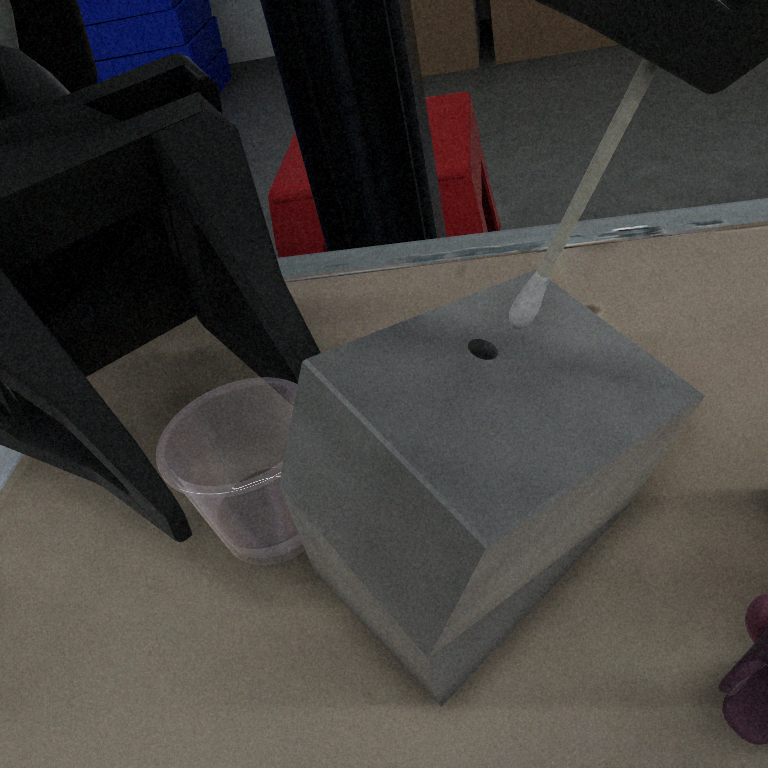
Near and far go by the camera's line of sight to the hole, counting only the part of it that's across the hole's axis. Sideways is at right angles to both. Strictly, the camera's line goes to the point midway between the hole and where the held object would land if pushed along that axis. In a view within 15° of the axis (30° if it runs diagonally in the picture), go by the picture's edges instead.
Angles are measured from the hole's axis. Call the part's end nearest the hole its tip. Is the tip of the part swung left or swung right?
It's swung left.

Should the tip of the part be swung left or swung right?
It should be swung right.

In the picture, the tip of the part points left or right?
left

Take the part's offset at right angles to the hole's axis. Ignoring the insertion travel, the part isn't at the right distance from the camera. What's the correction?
Bring it closer to the camera.

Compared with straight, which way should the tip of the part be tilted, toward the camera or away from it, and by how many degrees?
Toward the camera, 5°

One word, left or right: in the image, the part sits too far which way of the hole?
right
